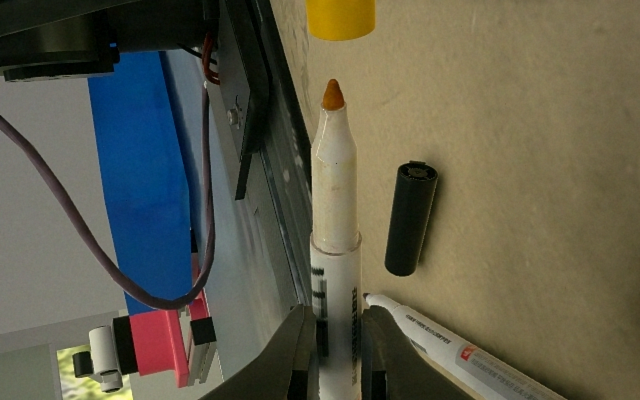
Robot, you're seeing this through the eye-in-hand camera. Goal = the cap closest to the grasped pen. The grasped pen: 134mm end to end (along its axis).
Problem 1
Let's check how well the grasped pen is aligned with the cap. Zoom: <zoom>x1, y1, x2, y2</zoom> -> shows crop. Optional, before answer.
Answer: <zoom>210, 10, 470, 270</zoom>
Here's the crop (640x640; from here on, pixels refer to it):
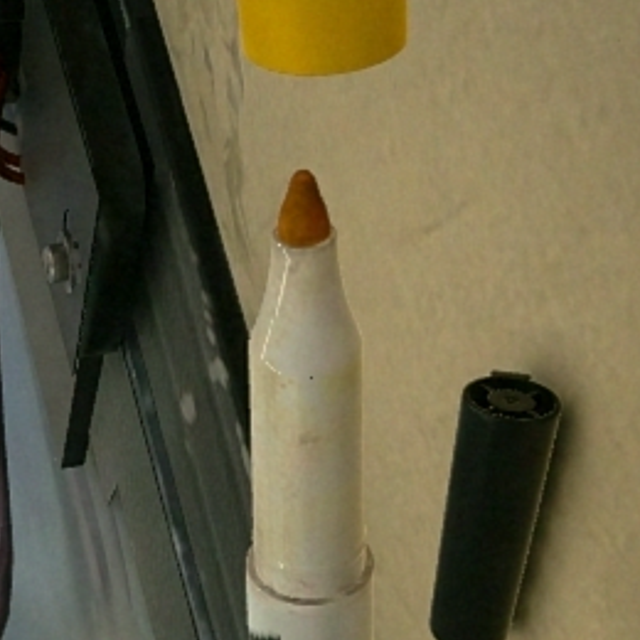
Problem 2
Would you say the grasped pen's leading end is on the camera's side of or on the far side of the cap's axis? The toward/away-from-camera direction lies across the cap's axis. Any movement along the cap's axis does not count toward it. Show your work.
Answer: Leading end at (303, 171), cap at (325, 43)
Gap along the axis ≈ 6.0 mm
Pushed straight in, it lands at (296, 84)
Its miss has a component of 38.4 px towards the camera
Scale that way ≈ 6.19 px/mm
Offset = 38.4 / 6.19 = 6.2 mm
Final answer: camera's side
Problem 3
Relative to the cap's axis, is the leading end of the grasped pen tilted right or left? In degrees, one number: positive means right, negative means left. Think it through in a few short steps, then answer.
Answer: Leading end at (303, 171)
30 mm back along its center line: (309, 524)
If it were straight, that would be at (331, 537)
The difference has a component of 21.6 px left
At about 13.33 px/mm, that's 21.6 / 13.33 = 1.6 mm
Its rear end leans asin(1.6 / 30) = 3° that way, so its leading end points right
Final answer: 3
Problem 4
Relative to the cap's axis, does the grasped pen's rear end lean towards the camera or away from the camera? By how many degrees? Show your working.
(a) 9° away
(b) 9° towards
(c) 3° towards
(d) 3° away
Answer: Leading end at (303, 171)
30 mm back along its center line: (309, 524)
If it were straight, that would be at (331, 537)
The difference has a component of 12.9 px away from the camera
At about 8.24 px/mm, that's 12.9 / 8.24 = 1.6 mm
Its rear end leans asin(1.6 / 30) = 3° that way, so its leading end points towards the camera
Final answer: d
